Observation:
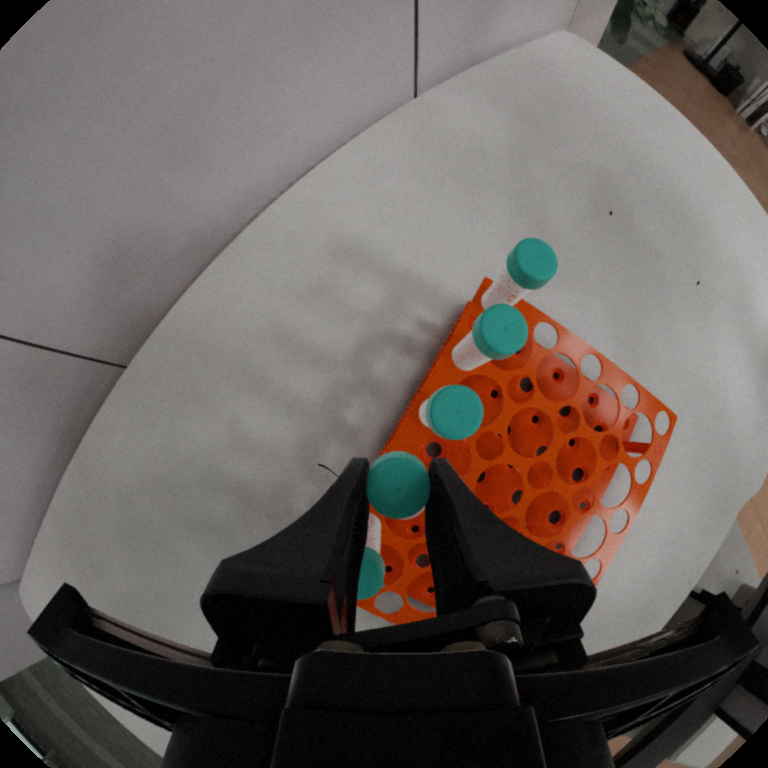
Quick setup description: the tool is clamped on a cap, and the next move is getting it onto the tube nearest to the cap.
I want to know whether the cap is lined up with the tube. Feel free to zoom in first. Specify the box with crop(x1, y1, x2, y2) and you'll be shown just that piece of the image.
crop(310, 400, 460, 550)
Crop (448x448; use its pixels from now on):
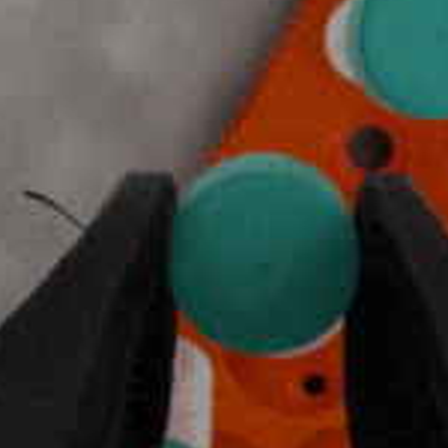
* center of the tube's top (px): [284, 292]
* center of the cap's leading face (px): [262, 244]
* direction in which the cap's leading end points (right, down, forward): [0.02, 0.05, 1.00]
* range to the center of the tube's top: 13.0 cm
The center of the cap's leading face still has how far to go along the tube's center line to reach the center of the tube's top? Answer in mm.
Hard to tell from nearly end-on: probably 3 to 17 mm. A side view would help.
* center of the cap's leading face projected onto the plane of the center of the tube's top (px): [260, 230]
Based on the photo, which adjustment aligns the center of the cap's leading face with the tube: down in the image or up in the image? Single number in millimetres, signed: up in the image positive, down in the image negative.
-7.8
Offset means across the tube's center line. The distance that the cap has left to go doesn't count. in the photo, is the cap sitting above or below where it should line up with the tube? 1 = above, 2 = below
1
